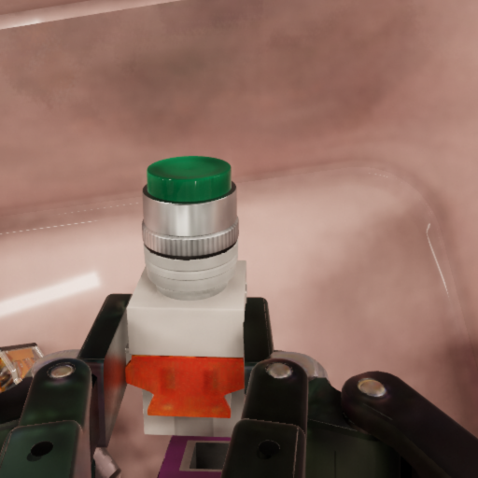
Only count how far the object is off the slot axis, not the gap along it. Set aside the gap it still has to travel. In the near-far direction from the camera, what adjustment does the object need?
Move it farther from the camera.

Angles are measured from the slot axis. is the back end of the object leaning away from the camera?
no

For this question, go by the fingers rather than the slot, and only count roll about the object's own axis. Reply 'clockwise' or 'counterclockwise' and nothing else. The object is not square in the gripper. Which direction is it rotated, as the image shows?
clockwise

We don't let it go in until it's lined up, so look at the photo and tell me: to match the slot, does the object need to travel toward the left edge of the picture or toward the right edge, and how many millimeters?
Toward the right edge, 15.8 mm

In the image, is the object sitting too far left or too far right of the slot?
Left

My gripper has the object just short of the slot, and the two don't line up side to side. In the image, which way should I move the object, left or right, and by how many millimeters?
Right, 15.8 mm
